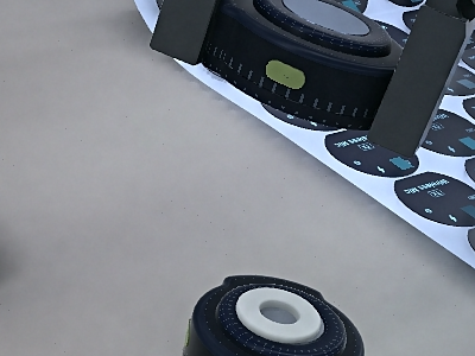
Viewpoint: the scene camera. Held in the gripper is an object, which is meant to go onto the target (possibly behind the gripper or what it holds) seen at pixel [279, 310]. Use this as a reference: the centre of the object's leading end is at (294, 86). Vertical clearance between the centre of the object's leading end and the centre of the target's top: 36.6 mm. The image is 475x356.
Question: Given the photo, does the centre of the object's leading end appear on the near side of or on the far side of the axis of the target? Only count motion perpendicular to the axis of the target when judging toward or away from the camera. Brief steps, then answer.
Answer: Leading end at (294, 86), target at (279, 310)
Gap along the axis ≈ 36.6 mm
Pushed straight on, it lands at (240, 282)
Its miss has a component of 16.8 px to the far side
Scale that way ≈ 3.19 px/mm
Offset = 16.8 / 3.19 = 5.3 mm
Final answer: Far side
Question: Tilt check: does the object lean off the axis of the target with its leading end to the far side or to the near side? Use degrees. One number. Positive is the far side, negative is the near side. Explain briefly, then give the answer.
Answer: If it were straight, the object would be seen about 66° from end-on
It's seen about 73° from end-on
Its top leans 73 - 66 = 7° to the far side, so its leading end points to the near side
Final answer: -7
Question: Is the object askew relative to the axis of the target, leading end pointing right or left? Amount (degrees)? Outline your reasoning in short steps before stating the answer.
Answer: Leading end at (294, 86)
10 mm back along its center line: (315, 26)
If it were straight, that would be at (310, 27)
The difference has a component of 4.6 px right
At about 6.65 px/mm, that's 4.6 / 6.65 = 0.7 mm
Its top leans asin(0.7 / 10) = 4° that way, so its leading end points left
Final answer: 4° left
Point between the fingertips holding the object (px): (296, 77)
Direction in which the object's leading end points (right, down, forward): [-0.34, 0.84, 0.42]
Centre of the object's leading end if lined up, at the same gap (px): (337, 113)
